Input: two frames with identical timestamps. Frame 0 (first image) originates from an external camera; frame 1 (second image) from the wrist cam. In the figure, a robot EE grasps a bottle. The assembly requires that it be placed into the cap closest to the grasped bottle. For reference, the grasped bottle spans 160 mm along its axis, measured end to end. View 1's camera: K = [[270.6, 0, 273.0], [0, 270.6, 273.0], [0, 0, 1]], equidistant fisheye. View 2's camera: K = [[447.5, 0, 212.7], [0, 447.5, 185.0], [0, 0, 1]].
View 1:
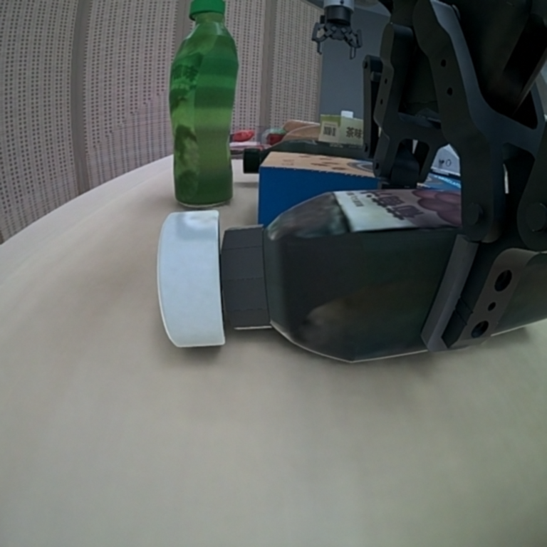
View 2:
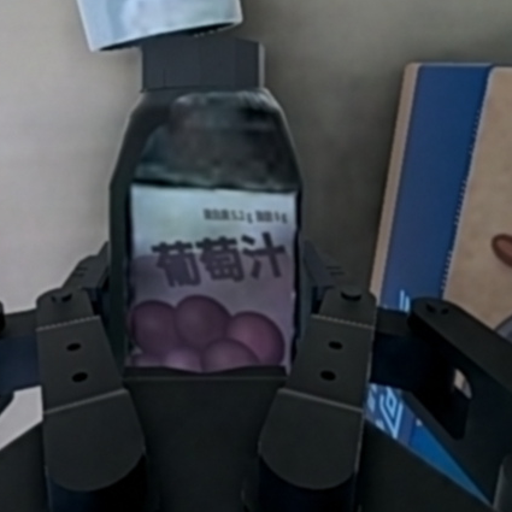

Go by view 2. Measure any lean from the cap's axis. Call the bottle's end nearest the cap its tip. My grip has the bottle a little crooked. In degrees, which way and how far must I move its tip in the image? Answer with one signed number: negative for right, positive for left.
10°
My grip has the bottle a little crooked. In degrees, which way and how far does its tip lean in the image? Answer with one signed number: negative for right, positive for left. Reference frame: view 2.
-10°
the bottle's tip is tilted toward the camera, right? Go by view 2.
no
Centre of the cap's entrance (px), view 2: (167, 36)
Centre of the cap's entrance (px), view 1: (220, 277)
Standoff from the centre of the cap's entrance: 4.5 mm
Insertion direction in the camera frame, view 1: [-0.98, 0.05, -0.17]
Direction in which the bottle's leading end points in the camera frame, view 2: [-0.01, -0.99, -0.12]
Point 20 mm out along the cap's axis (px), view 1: (281, 274)
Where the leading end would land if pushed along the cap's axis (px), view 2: (198, 32)
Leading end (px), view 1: (233, 278)
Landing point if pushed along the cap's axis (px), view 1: (221, 279)
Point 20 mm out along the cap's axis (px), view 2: (181, 107)
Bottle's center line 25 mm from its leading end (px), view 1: (302, 272)
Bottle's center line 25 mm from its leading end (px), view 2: (202, 133)
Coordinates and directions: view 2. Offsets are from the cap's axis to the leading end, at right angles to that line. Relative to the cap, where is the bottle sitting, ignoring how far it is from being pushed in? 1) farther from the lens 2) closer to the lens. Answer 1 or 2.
1
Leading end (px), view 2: (201, 48)
